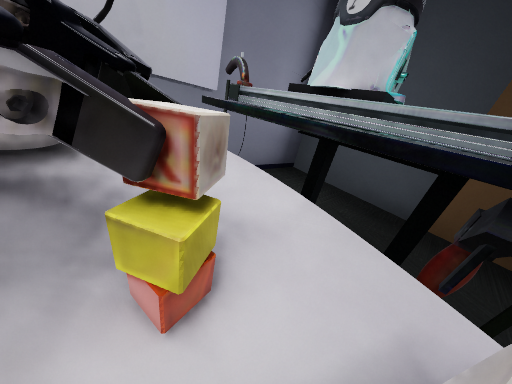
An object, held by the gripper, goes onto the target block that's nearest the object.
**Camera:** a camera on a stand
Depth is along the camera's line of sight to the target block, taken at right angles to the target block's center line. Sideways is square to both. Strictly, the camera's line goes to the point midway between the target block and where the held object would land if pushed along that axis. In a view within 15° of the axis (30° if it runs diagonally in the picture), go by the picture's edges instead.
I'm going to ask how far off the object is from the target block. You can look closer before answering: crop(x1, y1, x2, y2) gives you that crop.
crop(100, 50, 320, 270)
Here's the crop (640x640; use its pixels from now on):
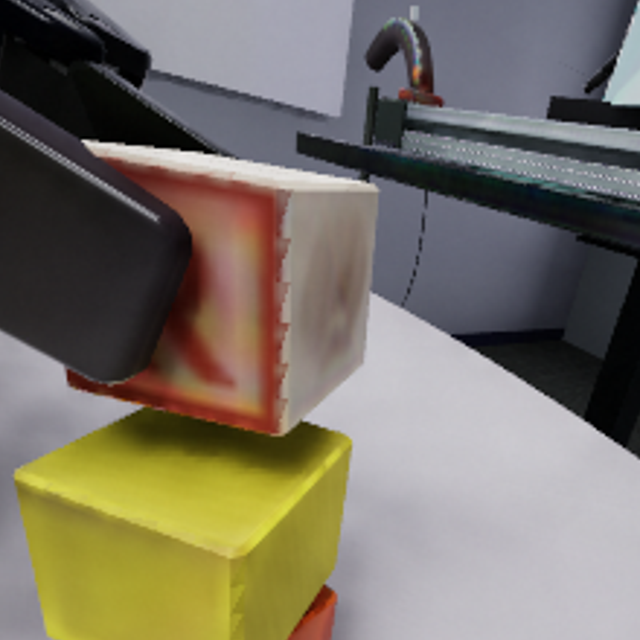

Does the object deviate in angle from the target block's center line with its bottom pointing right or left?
right

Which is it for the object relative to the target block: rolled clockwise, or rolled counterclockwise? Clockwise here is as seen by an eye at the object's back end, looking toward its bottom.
counterclockwise

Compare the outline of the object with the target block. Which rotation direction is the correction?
Clockwise

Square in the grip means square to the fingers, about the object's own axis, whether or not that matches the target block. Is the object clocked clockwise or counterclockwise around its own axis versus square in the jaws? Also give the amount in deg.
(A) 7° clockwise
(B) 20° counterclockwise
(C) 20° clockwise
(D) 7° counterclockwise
A

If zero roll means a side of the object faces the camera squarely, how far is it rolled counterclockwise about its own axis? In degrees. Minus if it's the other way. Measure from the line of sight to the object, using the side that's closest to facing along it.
-31

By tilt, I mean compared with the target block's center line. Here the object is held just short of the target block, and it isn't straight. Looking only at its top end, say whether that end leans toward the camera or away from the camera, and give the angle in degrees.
Away from the camera, 2°

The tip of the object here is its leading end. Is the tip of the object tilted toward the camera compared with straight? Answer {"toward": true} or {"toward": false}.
{"toward": true}

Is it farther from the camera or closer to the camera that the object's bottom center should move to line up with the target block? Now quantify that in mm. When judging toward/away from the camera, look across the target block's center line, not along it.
closer, 9.7 mm

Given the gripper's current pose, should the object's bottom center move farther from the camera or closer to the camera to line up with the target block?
closer
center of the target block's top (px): (209, 449)
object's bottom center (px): (237, 376)
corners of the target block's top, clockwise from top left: (0, 469), (189, 381), (358, 434), (240, 556)
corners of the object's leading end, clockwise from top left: (61, 390), (205, 331), (365, 365), (285, 442)
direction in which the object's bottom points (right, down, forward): [-0.15, 0.89, 0.42]
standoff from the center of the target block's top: 6.6 mm
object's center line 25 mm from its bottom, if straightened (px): (240, 197)
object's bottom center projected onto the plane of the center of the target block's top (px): (237, 414)
